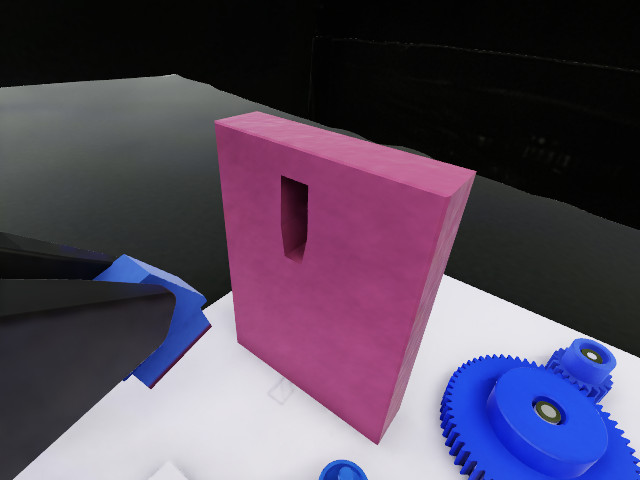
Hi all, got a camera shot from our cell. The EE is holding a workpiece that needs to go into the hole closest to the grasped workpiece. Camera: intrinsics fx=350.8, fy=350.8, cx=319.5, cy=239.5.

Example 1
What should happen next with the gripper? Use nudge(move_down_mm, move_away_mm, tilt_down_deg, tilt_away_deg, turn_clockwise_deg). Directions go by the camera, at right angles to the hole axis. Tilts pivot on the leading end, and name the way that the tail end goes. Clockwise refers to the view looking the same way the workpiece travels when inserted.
nudge(0.1, -0.3, -12, -11, 0)
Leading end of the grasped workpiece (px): (190, 283)
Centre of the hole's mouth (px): (293, 223)
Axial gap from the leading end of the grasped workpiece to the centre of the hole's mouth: 35.1 mm
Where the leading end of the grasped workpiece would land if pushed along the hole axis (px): (293, 223)
